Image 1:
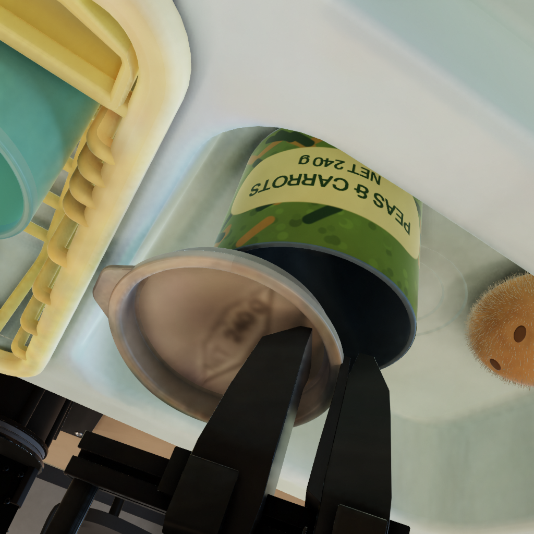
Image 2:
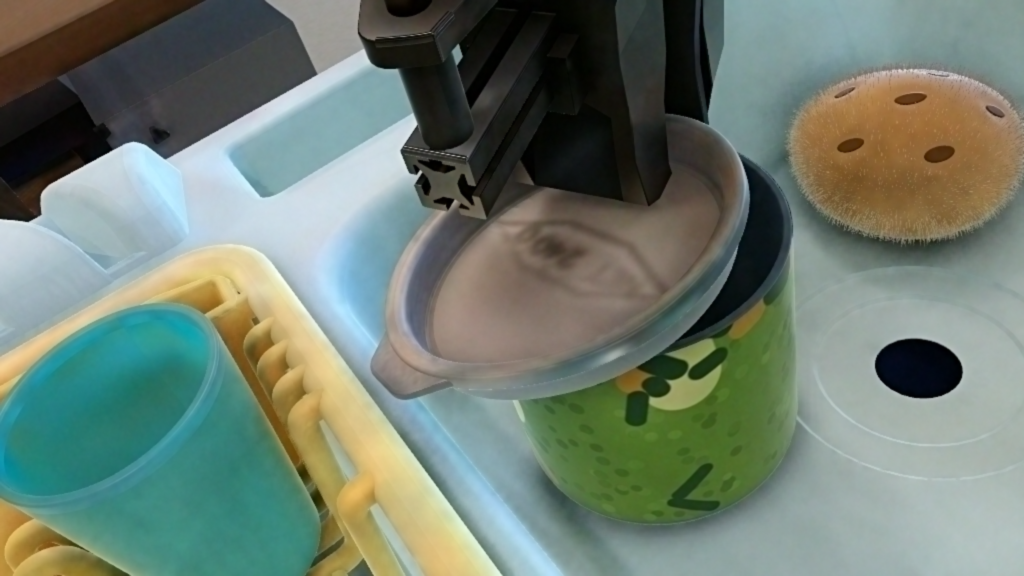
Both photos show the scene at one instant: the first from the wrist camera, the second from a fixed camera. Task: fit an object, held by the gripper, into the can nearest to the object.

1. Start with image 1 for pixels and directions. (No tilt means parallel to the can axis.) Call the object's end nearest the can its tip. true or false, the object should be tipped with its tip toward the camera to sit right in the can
true

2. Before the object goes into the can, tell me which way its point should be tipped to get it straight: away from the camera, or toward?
Toward

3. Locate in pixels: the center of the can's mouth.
(302, 320)

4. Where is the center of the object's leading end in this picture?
(231, 331)

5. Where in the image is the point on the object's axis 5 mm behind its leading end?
(225, 343)

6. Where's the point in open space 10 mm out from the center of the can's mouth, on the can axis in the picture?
(295, 349)

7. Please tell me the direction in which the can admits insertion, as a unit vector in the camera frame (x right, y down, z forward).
[0.23, -0.74, 0.64]

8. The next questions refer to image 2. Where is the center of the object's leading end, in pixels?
(572, 270)

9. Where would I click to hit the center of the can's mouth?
(621, 233)

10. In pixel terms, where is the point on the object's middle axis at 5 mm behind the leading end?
(561, 249)

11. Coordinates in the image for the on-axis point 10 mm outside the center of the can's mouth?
(612, 194)

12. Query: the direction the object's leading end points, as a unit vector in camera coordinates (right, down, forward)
[0.42, 0.70, 0.58]

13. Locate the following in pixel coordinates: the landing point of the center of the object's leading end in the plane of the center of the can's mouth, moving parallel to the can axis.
(581, 303)

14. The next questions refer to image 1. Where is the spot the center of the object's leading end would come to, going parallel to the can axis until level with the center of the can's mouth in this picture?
(238, 307)

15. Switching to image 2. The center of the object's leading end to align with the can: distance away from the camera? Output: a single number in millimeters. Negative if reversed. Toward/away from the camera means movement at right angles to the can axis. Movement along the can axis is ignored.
+15.8

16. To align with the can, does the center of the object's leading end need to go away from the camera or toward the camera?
Away
